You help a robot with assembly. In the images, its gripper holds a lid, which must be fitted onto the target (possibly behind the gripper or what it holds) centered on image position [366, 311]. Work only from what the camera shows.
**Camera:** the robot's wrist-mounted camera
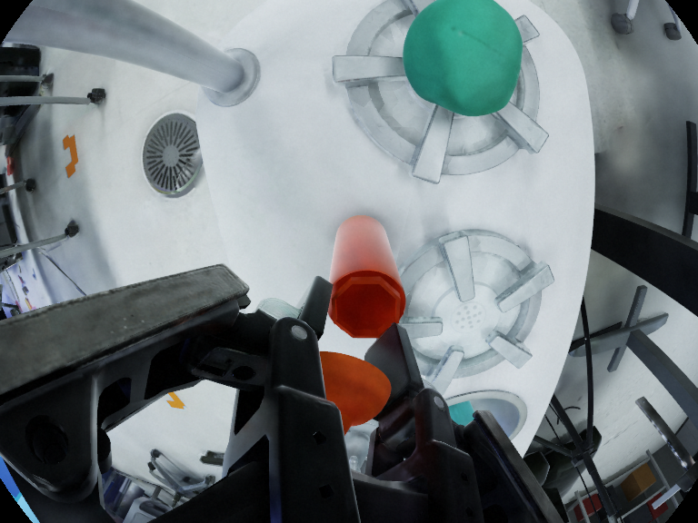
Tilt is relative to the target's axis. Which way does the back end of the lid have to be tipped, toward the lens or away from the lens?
Toward the lens
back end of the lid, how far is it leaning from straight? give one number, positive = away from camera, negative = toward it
+12°
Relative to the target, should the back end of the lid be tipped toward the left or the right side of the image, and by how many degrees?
Toward the right side, 6 degrees
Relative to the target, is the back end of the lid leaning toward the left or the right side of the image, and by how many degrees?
Toward the left side, 6 degrees
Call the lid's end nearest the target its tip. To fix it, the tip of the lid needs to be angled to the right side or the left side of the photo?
It needs to be angled to the left side.
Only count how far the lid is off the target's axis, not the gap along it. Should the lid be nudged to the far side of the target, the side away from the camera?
No
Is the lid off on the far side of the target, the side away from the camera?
Yes
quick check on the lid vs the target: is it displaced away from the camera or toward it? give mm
away from the camera, 8.9 mm
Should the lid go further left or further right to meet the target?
right
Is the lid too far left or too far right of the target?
left
